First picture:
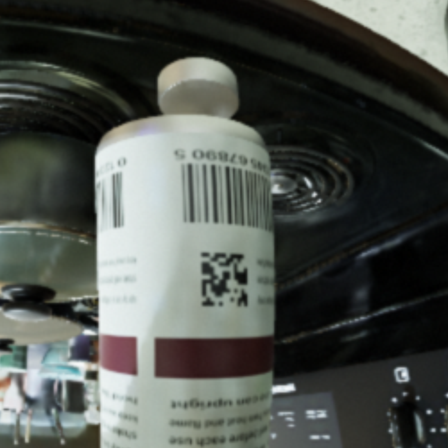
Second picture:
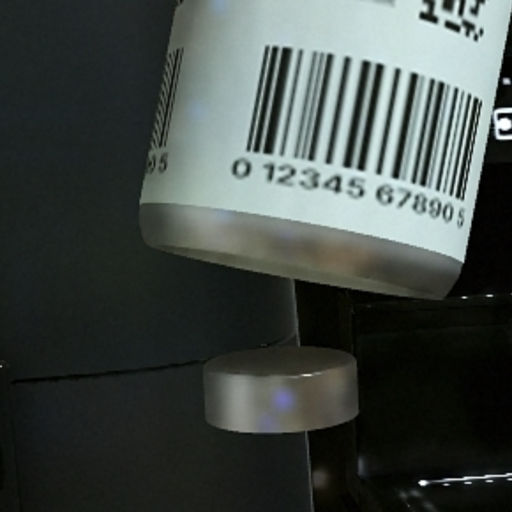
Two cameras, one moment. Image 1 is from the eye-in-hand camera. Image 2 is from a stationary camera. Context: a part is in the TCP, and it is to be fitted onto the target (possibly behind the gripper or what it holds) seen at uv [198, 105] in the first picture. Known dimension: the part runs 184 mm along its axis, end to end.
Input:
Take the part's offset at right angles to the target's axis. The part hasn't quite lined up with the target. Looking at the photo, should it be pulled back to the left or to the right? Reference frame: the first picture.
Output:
It should be pulled back to the right.
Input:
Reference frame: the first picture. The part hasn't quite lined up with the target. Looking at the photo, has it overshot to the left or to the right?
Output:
It has overshot to the left.
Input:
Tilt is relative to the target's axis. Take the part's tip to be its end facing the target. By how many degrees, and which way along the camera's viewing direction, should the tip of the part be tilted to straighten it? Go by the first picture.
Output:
16° away from the camera
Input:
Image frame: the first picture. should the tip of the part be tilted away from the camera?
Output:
yes
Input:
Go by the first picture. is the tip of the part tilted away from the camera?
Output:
no
